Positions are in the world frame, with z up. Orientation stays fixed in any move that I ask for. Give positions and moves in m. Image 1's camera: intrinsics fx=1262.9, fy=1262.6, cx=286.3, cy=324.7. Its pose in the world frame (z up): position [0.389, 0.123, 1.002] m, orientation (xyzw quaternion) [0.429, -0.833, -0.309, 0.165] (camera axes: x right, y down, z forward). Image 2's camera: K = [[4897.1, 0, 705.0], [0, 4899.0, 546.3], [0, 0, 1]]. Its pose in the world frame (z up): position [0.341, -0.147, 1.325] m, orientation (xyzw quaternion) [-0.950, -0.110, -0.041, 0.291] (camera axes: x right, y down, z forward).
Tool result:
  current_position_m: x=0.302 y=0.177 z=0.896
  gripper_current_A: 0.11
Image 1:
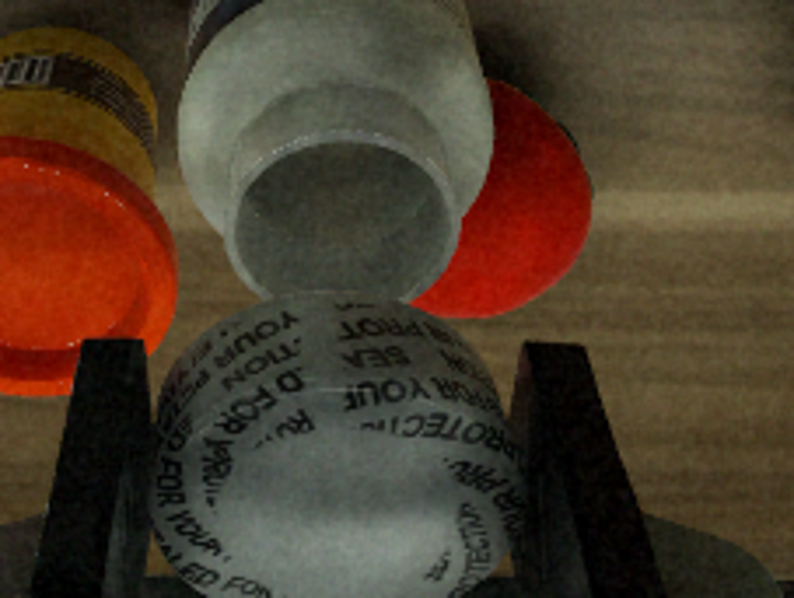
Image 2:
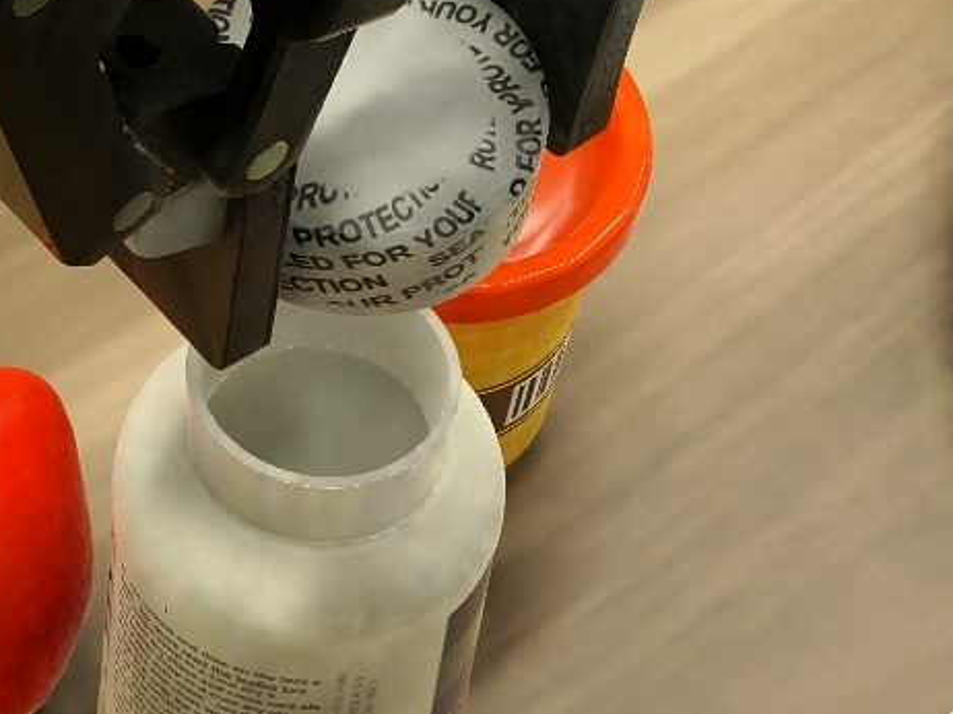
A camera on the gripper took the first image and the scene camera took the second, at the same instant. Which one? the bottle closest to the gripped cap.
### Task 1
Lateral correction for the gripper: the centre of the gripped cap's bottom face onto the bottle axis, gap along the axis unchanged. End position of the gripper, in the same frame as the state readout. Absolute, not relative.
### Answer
x=0.302 y=0.173 z=0.896
